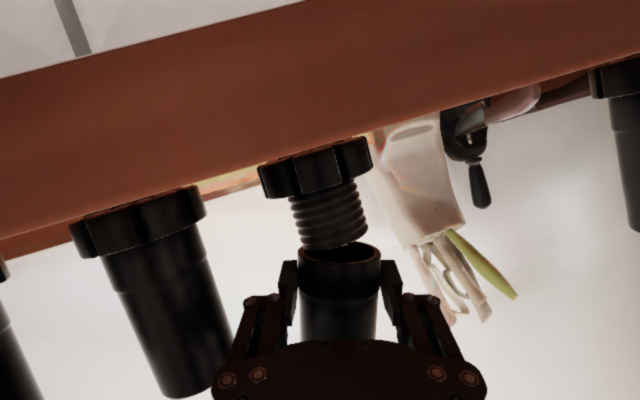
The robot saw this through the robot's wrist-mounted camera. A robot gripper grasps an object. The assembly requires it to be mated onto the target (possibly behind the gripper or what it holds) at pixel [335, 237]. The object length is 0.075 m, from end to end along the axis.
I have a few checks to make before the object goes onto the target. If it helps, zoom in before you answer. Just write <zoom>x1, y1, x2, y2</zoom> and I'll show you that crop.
<zoom>280, 190, 450, 360</zoom>
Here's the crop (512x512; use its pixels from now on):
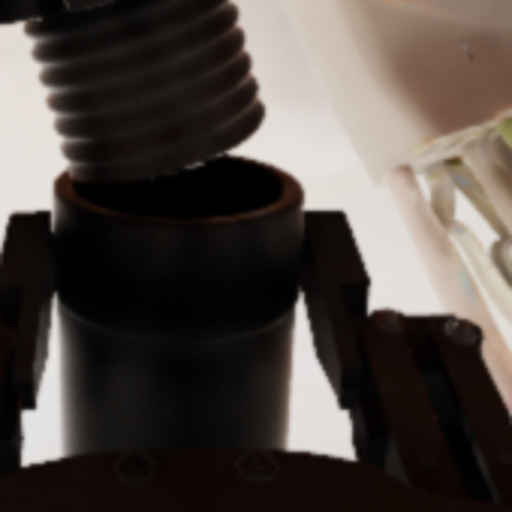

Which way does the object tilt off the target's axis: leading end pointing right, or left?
right

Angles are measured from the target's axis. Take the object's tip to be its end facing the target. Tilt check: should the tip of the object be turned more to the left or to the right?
left

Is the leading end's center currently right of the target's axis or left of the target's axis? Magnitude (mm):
0.0 mm

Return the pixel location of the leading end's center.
[177, 182]

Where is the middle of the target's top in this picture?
[165, 141]

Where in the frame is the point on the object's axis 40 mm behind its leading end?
[174, 397]

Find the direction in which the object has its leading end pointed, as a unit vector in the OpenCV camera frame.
[0.01, -0.99, -0.16]

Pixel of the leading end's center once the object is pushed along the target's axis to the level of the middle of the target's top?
[165, 141]

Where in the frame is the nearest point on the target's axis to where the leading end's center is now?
[177, 182]
